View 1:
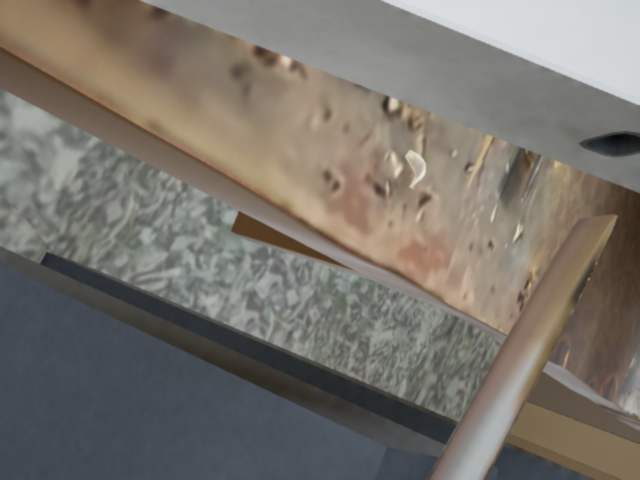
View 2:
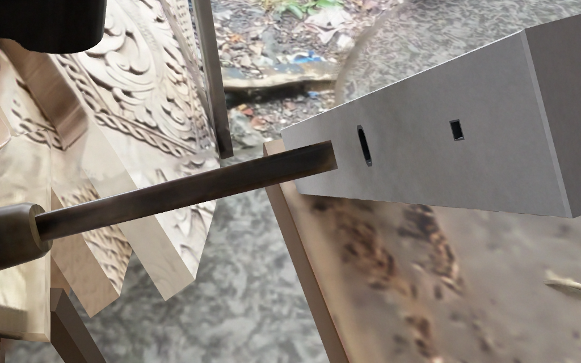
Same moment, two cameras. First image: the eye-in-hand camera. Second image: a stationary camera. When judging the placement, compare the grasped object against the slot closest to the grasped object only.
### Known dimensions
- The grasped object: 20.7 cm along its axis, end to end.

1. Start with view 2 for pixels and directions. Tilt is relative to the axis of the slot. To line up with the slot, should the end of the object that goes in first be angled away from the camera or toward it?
away

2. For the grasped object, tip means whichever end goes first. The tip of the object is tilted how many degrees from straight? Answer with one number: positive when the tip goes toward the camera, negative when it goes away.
+12°

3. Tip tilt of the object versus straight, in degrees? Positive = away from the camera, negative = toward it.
-12°

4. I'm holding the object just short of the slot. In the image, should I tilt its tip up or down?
Up

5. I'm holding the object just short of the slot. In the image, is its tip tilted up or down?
Down

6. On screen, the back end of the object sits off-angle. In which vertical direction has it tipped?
Up
